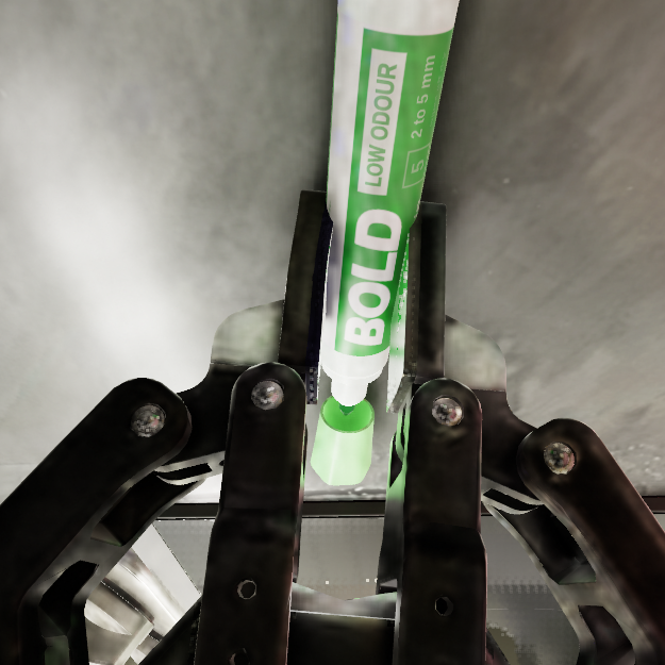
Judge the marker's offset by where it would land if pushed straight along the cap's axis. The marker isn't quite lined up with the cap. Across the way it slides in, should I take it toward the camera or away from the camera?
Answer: away
